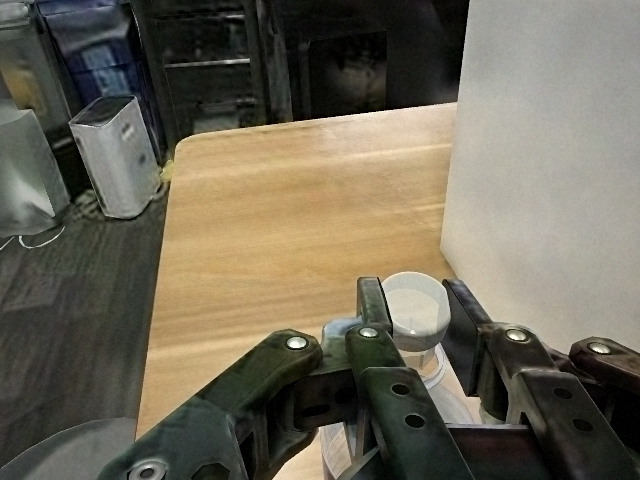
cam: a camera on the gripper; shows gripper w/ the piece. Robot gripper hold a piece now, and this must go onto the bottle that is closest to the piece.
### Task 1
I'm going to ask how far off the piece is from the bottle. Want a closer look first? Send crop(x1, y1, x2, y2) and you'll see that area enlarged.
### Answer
crop(330, 250, 460, 380)
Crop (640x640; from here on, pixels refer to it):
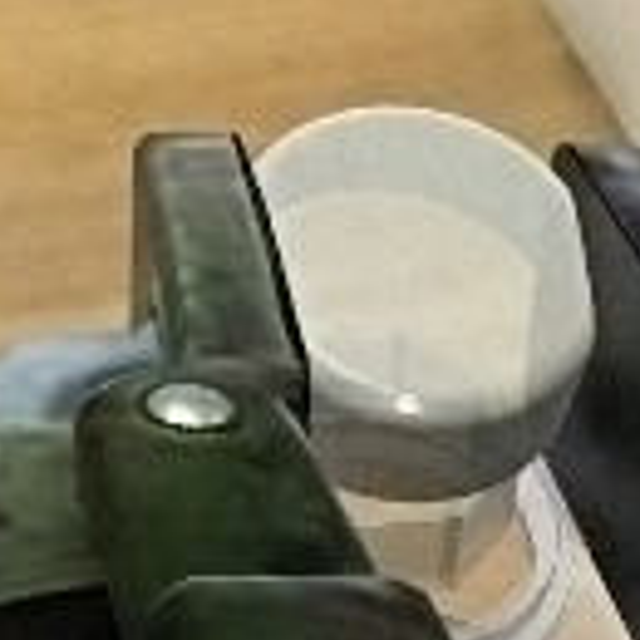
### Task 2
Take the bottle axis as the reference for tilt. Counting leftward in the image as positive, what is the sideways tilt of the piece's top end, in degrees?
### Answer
-6°
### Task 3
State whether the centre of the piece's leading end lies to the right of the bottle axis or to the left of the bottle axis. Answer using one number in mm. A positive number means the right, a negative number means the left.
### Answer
0
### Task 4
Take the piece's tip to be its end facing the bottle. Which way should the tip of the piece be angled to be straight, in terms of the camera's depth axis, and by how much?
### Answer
Toward the camera, 12°
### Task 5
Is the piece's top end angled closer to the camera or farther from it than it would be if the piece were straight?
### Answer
It's angled closer to the camera.
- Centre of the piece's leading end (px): (391, 338)
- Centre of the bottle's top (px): (377, 420)
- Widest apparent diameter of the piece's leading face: 374 px
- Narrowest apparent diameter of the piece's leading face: 302 px
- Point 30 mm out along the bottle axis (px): (404, 96)
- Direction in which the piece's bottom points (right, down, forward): [-0.02, 0.66, 0.75]
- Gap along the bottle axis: 8 mm
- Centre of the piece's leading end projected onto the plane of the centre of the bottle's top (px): (384, 418)
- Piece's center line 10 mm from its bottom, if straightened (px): (400, 232)
